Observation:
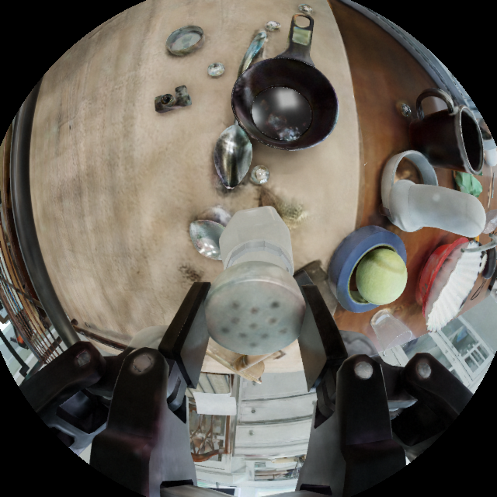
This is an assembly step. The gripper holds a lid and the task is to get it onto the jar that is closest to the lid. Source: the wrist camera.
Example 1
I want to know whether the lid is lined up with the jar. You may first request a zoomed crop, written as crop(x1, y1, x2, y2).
crop(180, 210, 340, 370)
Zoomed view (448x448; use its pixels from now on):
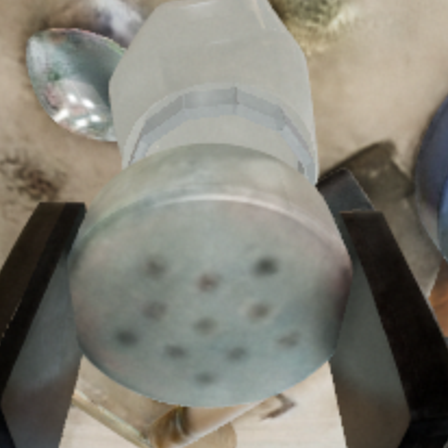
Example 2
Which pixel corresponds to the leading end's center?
(207, 256)
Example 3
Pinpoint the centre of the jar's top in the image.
(220, 195)
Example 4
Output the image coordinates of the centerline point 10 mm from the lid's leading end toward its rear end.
(207, 295)
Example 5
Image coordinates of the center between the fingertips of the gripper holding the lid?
(209, 258)
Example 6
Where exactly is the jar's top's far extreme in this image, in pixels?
(220, 271)
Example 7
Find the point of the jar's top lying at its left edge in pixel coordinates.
(123, 196)
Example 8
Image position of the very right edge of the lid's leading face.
(334, 251)
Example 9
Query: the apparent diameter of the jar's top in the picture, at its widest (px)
191
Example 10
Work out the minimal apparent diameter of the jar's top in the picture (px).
165
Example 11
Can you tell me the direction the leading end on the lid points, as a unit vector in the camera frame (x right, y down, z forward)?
[0.03, -0.31, 0.95]
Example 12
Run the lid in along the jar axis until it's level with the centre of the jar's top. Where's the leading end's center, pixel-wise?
(207, 208)
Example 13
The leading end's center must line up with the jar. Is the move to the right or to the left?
Right
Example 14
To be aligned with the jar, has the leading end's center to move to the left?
No
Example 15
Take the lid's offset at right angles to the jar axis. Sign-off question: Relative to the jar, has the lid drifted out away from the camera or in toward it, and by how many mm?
Out away from the camera, 3 mm
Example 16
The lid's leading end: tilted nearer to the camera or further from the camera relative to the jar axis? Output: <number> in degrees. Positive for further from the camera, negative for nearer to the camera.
3.3
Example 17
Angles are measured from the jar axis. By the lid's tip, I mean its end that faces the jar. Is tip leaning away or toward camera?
away
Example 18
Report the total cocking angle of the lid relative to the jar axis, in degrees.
3.3
